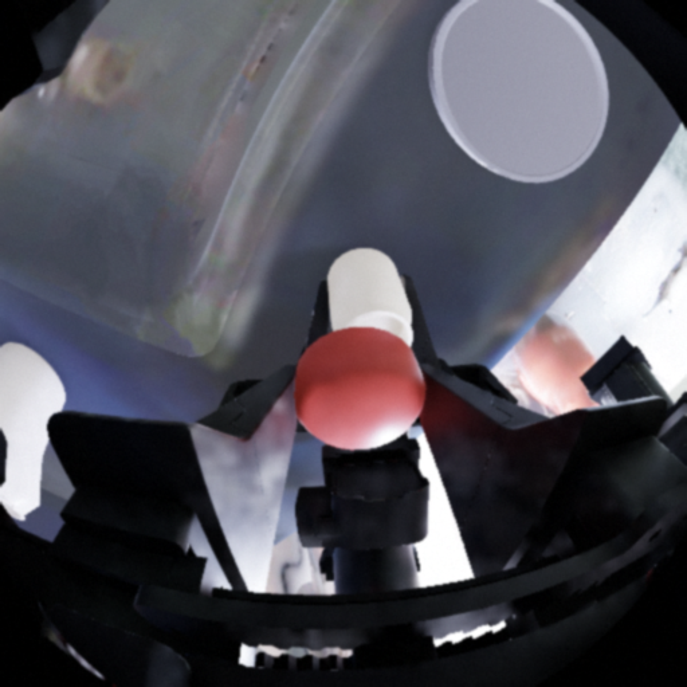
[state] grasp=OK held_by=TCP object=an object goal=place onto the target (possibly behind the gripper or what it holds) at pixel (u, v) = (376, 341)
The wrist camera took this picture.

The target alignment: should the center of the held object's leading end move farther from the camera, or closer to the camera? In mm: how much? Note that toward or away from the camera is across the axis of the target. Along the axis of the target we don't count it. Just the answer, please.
farther, 17 mm
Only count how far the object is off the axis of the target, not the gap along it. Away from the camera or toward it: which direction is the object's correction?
Away from the camera.
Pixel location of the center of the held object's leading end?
[357, 379]
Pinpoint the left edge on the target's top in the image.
[339, 348]
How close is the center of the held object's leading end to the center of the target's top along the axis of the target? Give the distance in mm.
37 mm
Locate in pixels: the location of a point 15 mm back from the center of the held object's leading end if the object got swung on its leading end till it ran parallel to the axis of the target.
[361, 414]
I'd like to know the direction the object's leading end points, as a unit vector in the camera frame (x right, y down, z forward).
[-0.06, -0.57, 0.82]
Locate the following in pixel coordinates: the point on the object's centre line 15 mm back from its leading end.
[361, 411]
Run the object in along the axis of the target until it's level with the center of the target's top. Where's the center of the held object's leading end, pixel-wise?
[349, 316]
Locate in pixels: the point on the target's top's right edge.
[413, 335]
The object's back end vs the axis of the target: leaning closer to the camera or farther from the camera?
closer
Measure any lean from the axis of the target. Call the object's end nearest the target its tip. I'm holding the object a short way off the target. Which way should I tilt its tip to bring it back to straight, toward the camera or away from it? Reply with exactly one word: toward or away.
toward
